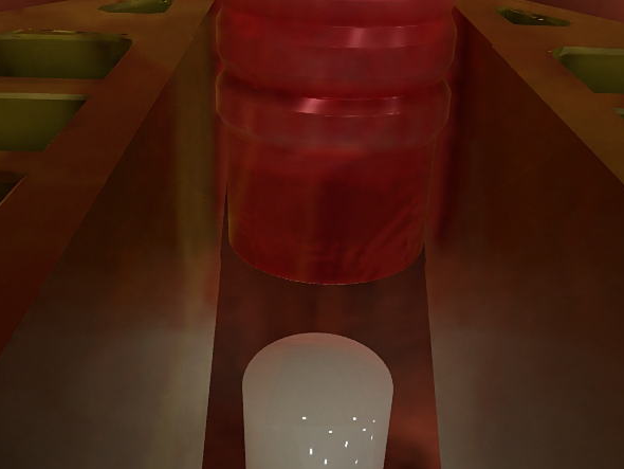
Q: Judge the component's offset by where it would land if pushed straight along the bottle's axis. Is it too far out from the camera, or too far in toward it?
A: Too far out from the camera, 1.7 mm.

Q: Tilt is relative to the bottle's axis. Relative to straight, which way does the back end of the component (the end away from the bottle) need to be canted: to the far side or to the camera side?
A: Camera side

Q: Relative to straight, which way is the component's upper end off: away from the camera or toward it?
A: Its upper end is off away from the camera.

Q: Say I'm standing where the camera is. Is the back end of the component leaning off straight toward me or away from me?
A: Away
